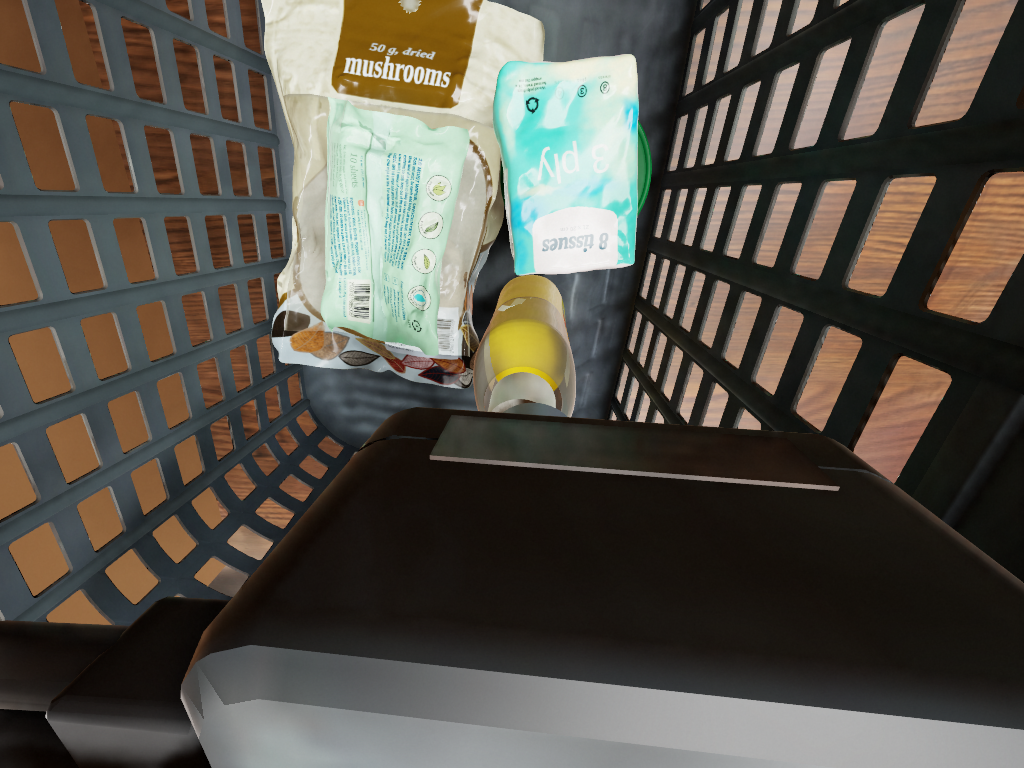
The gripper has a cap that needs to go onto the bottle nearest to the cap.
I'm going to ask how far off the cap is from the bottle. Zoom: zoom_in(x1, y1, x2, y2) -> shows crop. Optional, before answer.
zoom_in(450, 330, 630, 510)
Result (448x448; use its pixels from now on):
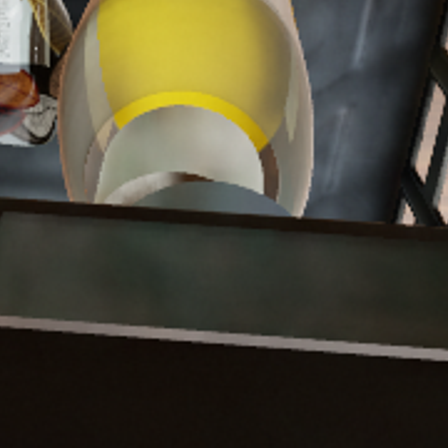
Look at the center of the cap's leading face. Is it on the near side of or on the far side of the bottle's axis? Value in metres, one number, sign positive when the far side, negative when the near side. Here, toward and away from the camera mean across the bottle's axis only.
0.0020
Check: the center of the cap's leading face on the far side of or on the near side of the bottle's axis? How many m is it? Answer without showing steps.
far side, 0.0020 m
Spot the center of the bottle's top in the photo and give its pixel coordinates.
[173, 255]
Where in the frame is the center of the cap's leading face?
[206, 280]
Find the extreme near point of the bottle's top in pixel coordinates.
[179, 173]
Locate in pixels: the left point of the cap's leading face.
[95, 273]
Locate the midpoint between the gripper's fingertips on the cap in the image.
[207, 270]
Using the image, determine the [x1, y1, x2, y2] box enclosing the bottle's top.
[84, 173, 264, 330]
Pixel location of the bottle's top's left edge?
[84, 248]
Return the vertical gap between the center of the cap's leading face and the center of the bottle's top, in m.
0.0032 m
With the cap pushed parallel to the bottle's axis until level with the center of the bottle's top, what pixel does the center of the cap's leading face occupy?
[206, 269]
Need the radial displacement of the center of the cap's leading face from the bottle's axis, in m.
0.0053 m
